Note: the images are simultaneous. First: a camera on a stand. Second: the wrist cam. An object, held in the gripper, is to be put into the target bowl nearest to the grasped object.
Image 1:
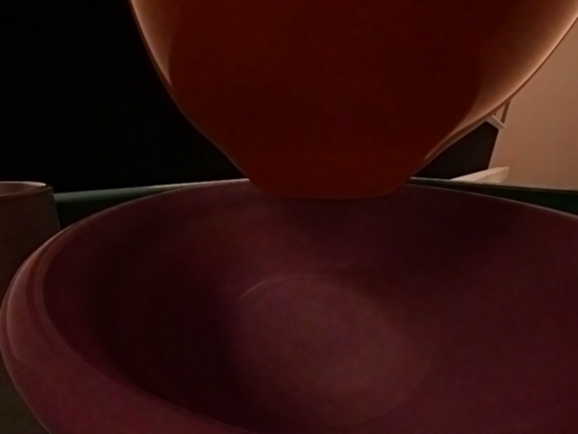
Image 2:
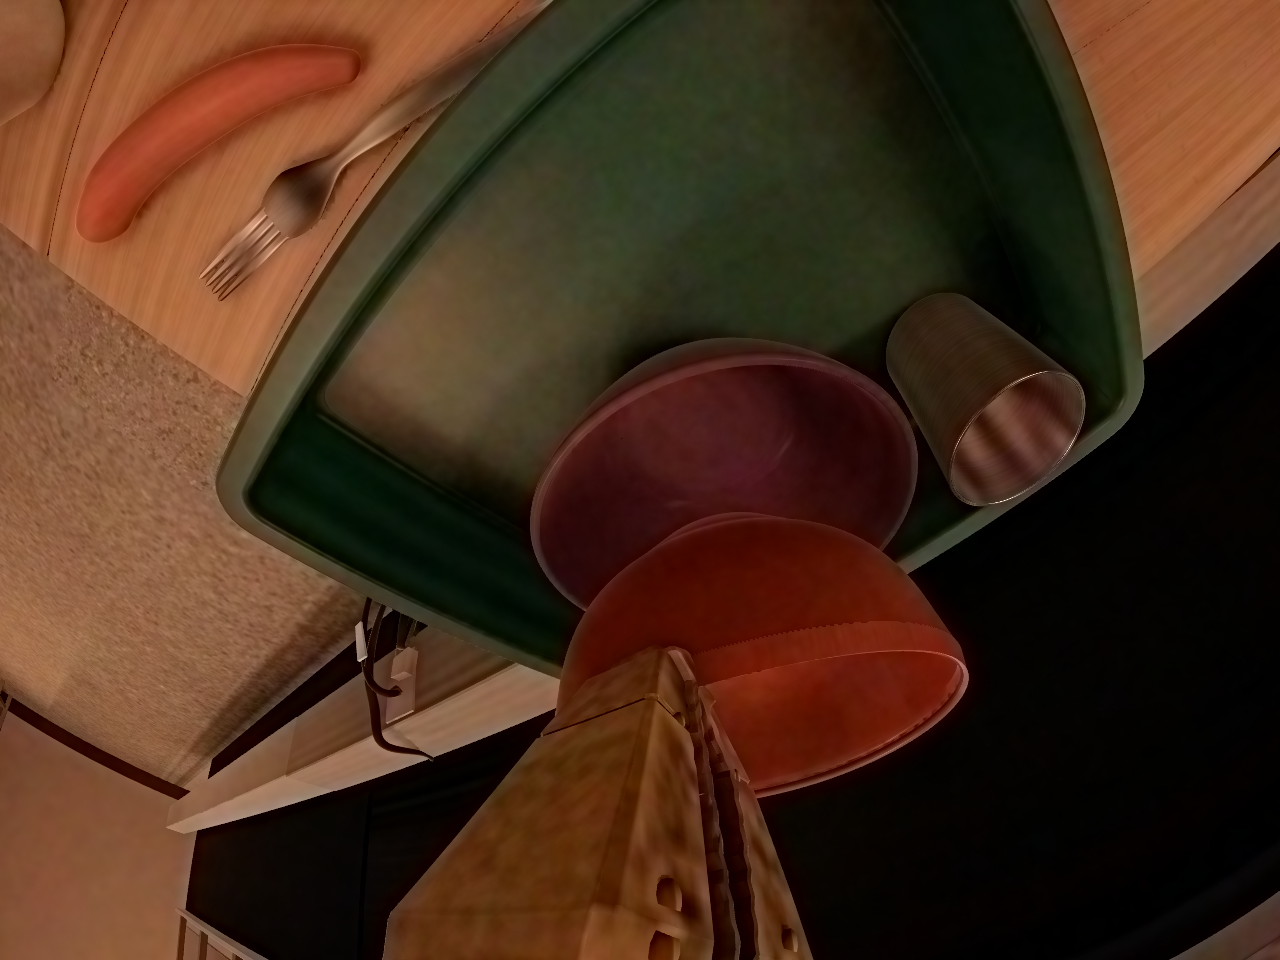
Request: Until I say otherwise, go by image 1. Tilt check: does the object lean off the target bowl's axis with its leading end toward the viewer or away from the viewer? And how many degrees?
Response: toward, 1 deg

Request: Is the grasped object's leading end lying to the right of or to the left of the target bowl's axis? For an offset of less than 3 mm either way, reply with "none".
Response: none

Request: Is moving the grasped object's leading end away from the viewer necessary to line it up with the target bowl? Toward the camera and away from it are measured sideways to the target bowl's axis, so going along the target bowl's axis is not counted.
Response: no

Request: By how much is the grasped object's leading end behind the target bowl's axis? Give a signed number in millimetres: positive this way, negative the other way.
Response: 17.6
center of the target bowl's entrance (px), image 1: (321, 198)
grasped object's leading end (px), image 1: (321, 187)
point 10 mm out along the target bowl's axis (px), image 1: (322, 174)
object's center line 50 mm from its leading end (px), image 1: (326, 70)
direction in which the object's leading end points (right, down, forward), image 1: [0.00, 0.96, 0.28]
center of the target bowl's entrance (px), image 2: (734, 530)
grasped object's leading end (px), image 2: (724, 563)
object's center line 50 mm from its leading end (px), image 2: (750, 671)
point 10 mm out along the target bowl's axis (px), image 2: (739, 550)
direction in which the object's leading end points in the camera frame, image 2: [-0.10, -0.69, 0.72]
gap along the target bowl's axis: 2.2 mm
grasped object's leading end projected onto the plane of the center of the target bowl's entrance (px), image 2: (723, 559)
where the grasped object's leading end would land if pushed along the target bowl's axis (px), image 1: (321, 191)
